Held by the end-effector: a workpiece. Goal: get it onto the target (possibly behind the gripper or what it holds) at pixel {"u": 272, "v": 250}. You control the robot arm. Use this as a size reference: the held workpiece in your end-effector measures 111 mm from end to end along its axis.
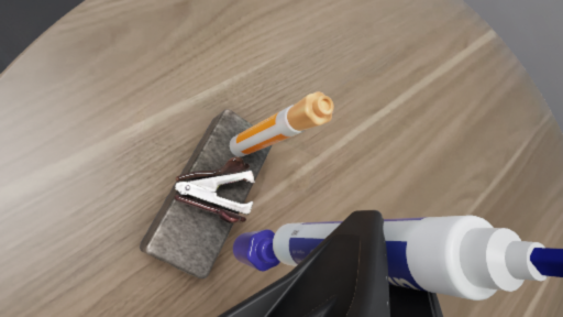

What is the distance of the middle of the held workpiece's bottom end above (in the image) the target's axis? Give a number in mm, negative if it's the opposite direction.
4
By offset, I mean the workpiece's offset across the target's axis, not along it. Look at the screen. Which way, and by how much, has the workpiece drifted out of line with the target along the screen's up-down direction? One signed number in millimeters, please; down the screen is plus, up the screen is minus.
-4 mm
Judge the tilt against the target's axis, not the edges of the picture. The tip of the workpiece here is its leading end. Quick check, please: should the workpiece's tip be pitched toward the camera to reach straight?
Yes
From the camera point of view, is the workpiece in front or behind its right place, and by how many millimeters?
Behind, 1 mm
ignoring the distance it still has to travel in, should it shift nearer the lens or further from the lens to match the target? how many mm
nearer the lens, 1 mm
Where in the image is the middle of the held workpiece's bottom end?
(291, 243)
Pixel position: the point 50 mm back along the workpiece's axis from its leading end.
(360, 248)
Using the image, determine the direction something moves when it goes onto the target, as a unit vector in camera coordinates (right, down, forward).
[-0.49, 0.16, 0.86]
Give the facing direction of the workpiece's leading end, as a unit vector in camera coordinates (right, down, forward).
[-0.41, 0.18, 0.89]
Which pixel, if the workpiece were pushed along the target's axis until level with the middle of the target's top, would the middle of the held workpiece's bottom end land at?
(275, 242)
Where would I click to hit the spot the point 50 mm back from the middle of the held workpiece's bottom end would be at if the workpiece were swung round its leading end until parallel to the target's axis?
(371, 249)
